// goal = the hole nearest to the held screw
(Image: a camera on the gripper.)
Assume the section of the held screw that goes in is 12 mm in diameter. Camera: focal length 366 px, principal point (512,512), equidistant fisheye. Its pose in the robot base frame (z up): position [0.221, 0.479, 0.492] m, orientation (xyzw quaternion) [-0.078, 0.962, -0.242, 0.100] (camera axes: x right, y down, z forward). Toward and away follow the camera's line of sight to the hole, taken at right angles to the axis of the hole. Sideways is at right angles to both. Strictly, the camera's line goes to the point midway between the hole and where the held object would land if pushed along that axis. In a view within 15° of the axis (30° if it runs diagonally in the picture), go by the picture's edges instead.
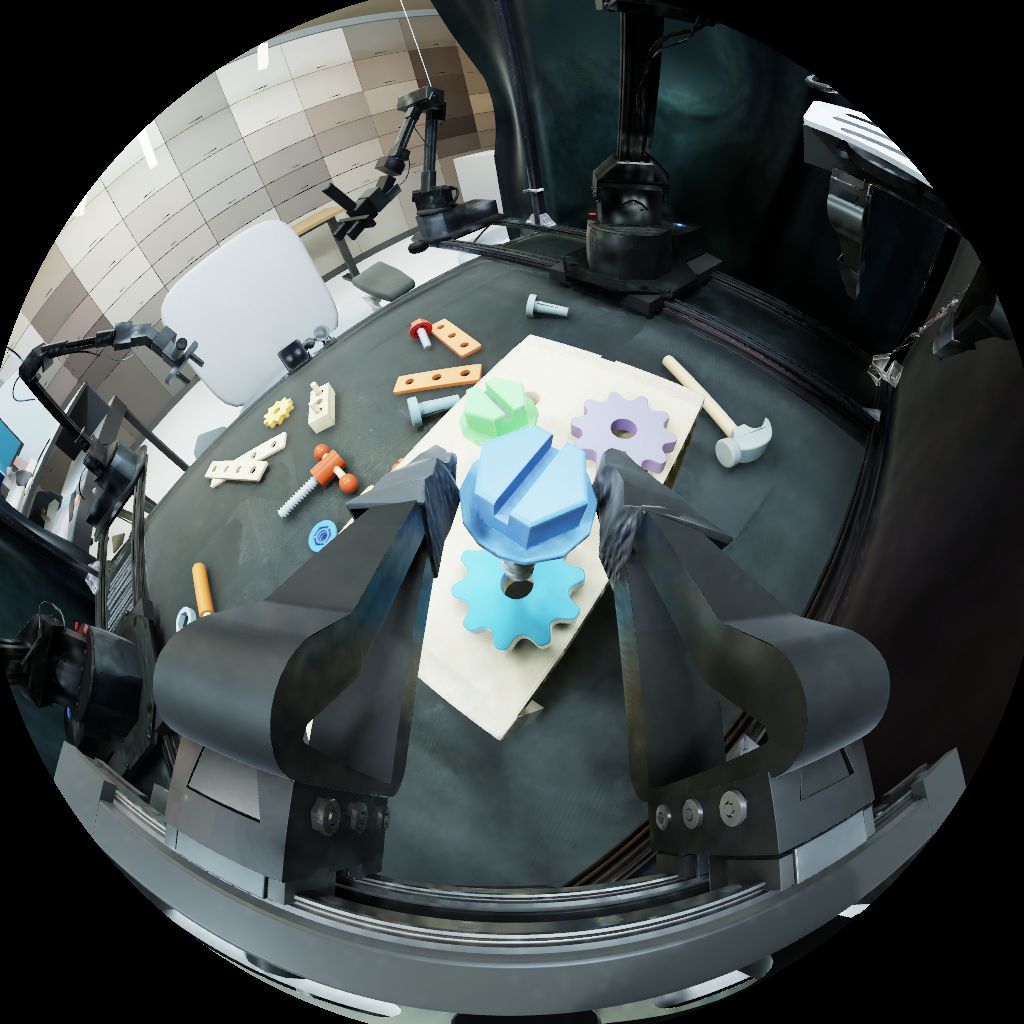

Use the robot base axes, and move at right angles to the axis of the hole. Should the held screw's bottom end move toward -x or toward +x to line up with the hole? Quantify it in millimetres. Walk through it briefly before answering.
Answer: Move to the right ≈ -2.9 mm, along [-0.84, -0.55, 0.00]
Move further from the camera ≈ 0.1 mm, along [0.55, -0.84, 0.00]
x: -2.9 × -0.84 + 0.1 × 0.55 = 2.5 mm
Answer: 2.5 mm +x
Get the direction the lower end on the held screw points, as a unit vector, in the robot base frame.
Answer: [0.19, 0.04, -0.98]
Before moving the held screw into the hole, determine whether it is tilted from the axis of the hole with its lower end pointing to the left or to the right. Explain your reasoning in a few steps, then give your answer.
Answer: Lower end at (518,567)
50 mm back along its center line: (531,493)
If it were straight, that would be at (489,495)
The difference has a component of 38.9 px to the right
At about 4.2 px/mm, that's 38.9 / 4.2 = 9.3 mm
Its rear end leans asin(9.3 / 50) = 11° that way, so its lower end points to the left
Answer: left
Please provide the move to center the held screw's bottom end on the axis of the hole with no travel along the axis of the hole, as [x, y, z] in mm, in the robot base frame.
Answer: [2.5, 1.6, 0.0]
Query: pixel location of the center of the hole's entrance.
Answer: (516,583)
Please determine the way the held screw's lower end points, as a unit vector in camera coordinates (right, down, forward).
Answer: [-0.05, 0.49, 0.87]
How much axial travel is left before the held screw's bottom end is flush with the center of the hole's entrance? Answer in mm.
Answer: 14.3 mm
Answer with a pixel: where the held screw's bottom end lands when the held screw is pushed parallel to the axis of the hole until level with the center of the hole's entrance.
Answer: (523,580)
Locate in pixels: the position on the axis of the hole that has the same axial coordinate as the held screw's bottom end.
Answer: (511,570)
